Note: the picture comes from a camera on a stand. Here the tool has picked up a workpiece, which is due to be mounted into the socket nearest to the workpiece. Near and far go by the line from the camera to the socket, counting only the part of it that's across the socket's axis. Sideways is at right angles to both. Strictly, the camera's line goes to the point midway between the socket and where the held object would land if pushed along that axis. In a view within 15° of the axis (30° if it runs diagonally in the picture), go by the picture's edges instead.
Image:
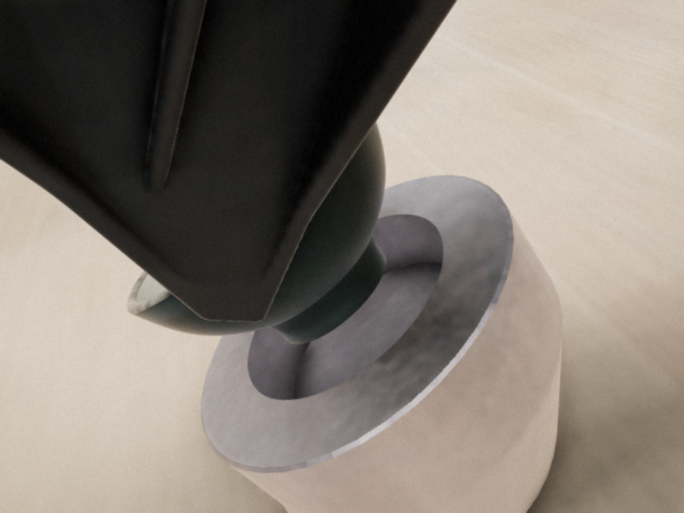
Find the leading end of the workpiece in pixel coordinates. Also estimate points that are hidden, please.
(333, 293)
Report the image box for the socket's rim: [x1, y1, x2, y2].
[248, 214, 443, 399]
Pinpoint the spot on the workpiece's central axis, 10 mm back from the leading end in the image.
(309, 266)
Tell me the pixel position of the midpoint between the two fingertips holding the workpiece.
(229, 306)
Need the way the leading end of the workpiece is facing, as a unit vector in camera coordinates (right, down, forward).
[0.61, 0.71, 0.35]
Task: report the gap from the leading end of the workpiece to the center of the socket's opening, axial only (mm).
4.8
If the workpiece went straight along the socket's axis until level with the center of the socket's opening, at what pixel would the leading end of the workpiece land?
(343, 305)
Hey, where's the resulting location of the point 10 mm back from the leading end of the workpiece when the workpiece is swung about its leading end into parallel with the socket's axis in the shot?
(309, 268)
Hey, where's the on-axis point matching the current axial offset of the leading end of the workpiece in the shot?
(327, 285)
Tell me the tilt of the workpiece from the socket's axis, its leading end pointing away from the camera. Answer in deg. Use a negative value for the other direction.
-6
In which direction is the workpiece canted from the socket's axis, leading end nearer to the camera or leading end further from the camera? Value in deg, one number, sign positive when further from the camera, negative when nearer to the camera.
-6
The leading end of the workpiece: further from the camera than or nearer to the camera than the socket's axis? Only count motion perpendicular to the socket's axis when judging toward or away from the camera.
Nearer
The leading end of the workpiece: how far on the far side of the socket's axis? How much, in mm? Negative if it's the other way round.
-5.4
